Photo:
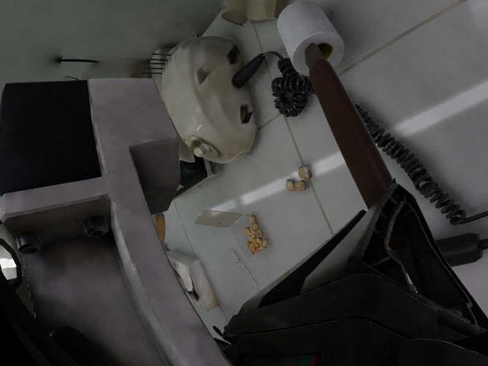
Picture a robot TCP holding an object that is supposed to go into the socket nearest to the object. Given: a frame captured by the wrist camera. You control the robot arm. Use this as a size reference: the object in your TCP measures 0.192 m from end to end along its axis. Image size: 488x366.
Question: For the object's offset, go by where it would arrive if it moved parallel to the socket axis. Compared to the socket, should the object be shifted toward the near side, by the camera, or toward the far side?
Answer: Toward the far side, 14 mm.

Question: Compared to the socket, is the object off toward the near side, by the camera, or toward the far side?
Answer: Toward the near side, 14 mm.

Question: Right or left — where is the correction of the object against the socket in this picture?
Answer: Right

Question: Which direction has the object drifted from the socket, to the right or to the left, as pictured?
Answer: It has drifted to the left.
